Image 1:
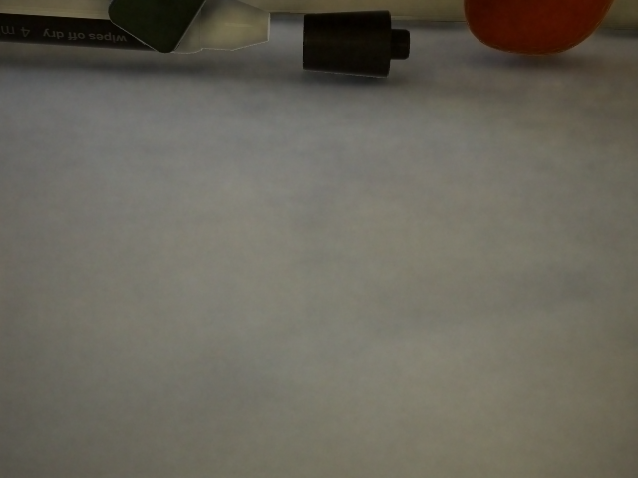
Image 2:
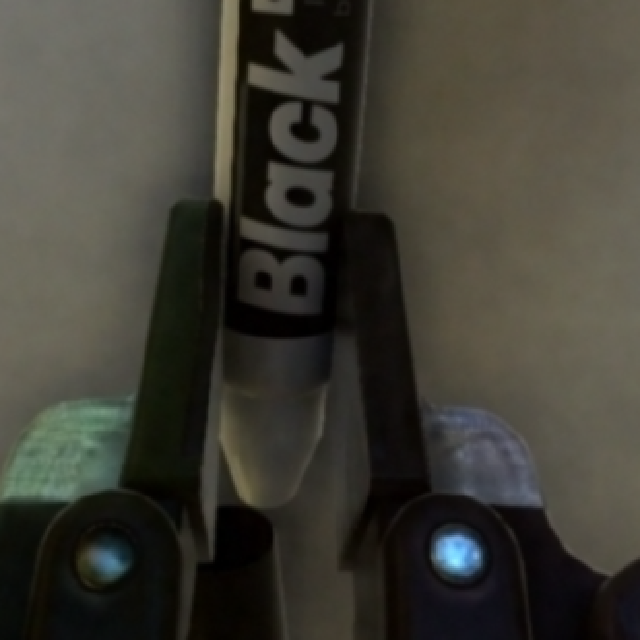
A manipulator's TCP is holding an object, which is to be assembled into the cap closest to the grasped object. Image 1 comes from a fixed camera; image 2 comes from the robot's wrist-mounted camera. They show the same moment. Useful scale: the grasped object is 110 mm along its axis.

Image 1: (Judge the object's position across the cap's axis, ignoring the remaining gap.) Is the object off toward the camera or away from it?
away

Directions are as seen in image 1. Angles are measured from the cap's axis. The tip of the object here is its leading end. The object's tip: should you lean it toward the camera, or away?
away

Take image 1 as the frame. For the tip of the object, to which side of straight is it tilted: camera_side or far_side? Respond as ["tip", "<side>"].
["tip", "camera_side"]

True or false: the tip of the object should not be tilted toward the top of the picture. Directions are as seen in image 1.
False

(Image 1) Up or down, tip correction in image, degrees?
Up 2.2°

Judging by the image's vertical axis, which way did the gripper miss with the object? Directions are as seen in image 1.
Up
